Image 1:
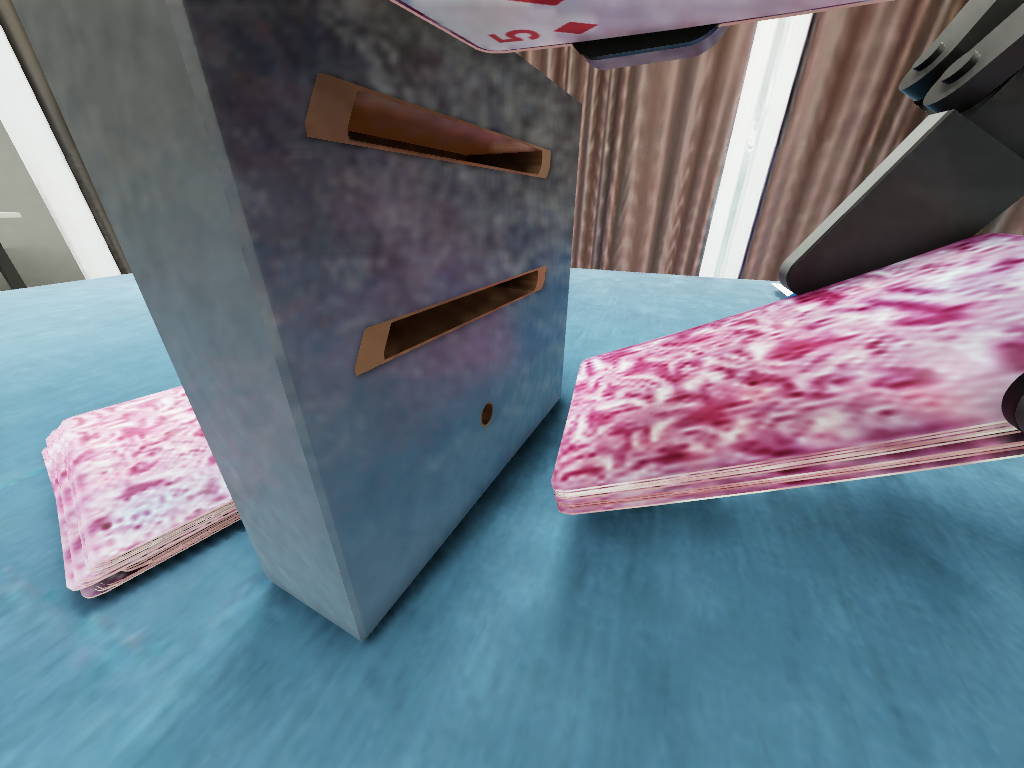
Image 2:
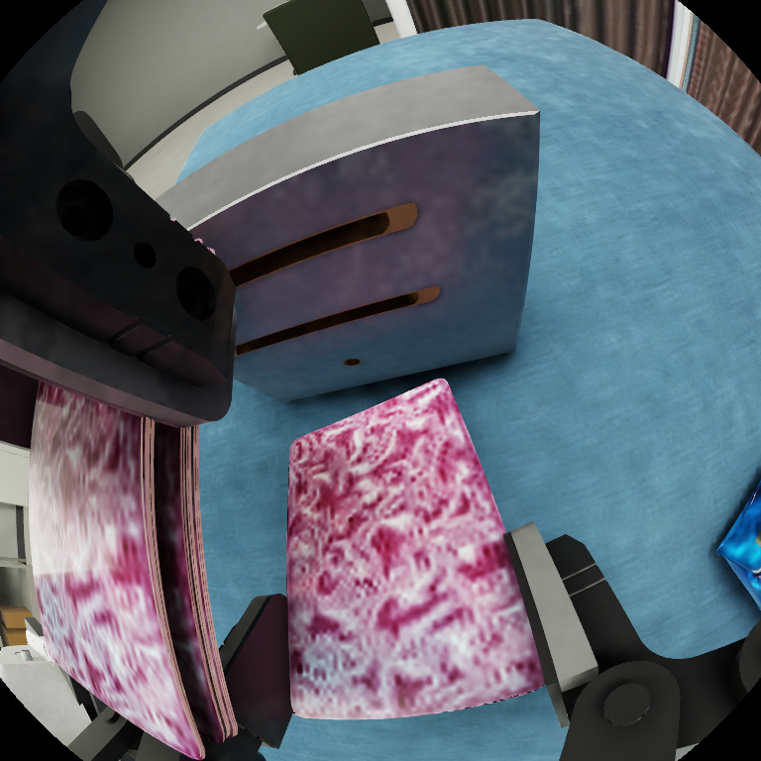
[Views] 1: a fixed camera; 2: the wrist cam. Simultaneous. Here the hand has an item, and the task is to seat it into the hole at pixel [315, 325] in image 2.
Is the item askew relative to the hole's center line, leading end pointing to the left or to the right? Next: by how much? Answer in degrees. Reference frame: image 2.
Right, 1 degree
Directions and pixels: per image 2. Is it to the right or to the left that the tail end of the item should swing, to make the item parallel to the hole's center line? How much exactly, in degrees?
Right, 1 degree
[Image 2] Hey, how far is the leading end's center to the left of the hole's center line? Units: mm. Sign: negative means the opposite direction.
-12
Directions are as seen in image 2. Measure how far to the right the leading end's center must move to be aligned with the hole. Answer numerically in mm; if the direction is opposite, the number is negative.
-12
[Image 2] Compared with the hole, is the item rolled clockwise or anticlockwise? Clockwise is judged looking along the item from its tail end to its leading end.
Anticlockwise
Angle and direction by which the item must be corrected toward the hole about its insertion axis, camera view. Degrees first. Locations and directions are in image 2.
4° clockwise
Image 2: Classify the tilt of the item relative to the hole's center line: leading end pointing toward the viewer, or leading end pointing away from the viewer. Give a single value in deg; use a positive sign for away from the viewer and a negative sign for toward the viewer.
28
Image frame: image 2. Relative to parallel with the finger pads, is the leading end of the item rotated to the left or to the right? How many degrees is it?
0 degrees
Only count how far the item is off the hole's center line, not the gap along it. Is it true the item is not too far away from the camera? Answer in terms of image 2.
No
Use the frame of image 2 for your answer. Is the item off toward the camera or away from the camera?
away from the camera
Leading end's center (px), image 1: (570, 415)
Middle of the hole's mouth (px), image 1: (483, 301)
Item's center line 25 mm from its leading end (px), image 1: (684, 386)
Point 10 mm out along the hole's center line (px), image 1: (524, 307)
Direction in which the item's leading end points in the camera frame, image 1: [-0.86, 0.28, 0.42]
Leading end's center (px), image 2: (361, 414)
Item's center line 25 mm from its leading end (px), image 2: (369, 479)
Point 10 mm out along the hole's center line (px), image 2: (316, 356)
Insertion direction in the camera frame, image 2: [-0.12, -0.93, 0.36]
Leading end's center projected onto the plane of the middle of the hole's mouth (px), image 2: (356, 356)
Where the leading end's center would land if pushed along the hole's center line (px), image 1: (492, 396)
